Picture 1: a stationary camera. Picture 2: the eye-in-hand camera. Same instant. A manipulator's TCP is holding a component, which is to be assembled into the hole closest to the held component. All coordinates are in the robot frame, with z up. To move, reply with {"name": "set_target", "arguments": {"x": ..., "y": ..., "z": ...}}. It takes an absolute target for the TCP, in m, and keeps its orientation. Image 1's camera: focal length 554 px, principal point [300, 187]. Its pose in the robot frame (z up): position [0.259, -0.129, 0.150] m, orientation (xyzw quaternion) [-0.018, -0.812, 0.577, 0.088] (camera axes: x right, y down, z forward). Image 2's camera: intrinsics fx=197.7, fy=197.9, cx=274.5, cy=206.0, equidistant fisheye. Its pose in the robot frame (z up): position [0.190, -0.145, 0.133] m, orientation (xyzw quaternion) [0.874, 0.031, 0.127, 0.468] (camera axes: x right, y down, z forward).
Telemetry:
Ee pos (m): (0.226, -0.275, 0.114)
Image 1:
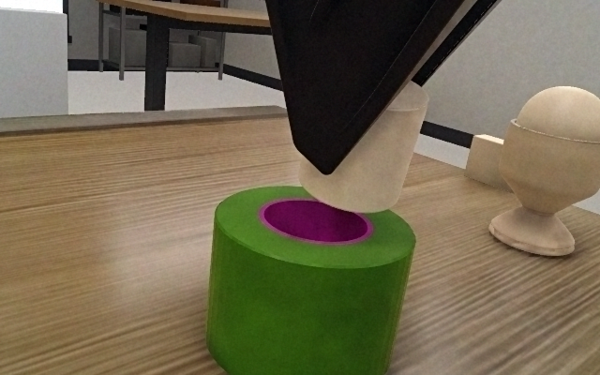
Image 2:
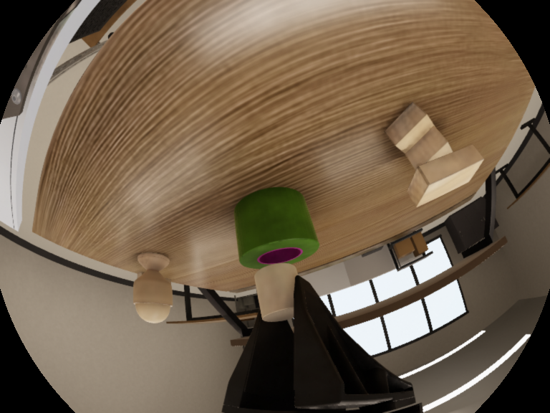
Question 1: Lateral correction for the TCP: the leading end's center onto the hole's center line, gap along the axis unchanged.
{"name": "set_target", "arguments": {"x": 0.233, "y": -0.279, "z": 0.114}}

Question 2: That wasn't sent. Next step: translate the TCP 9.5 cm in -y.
{"name": "set_target", "arguments": {"x": 0.226, "y": -0.370, "z": 0.114}}
